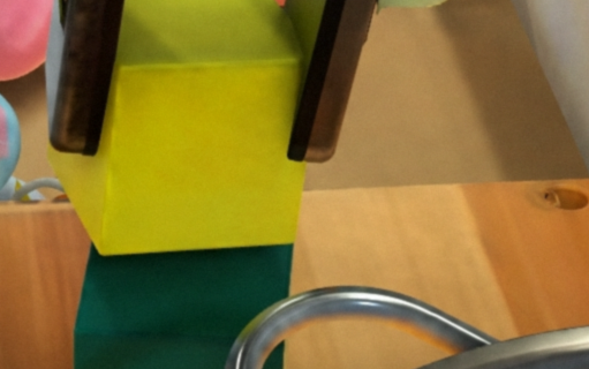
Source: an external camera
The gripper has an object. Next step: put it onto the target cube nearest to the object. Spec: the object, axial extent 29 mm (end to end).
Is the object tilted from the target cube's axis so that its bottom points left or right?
left
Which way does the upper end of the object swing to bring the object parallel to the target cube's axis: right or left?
left
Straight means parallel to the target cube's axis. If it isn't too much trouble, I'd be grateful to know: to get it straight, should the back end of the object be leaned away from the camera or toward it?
Toward
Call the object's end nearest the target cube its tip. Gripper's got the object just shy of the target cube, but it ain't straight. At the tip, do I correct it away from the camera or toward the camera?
Away
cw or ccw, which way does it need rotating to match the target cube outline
cw
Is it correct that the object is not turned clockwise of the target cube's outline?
Yes
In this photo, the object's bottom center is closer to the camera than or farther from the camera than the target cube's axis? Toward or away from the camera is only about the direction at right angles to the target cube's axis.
farther
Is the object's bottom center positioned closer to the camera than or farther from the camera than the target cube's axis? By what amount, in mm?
farther, 8 mm
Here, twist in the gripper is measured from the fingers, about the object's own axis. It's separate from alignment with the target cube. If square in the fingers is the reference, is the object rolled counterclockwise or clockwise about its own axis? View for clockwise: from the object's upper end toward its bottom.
counterclockwise
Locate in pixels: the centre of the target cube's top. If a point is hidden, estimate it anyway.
x=187, y=277
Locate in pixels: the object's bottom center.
x=168, y=201
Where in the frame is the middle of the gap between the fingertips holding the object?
x=188, y=127
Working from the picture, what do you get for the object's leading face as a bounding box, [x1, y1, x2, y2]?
[45, 150, 296, 257]
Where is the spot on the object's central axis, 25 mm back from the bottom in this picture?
x=187, y=44
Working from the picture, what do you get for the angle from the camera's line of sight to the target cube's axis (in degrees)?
56 deg
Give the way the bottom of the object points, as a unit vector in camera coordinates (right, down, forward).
[-0.12, 0.87, 0.47]
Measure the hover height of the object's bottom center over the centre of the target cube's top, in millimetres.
8 mm
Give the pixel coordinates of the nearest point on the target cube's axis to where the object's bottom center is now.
x=188, y=233
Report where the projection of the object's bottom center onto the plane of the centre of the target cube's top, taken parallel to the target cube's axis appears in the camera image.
x=167, y=246
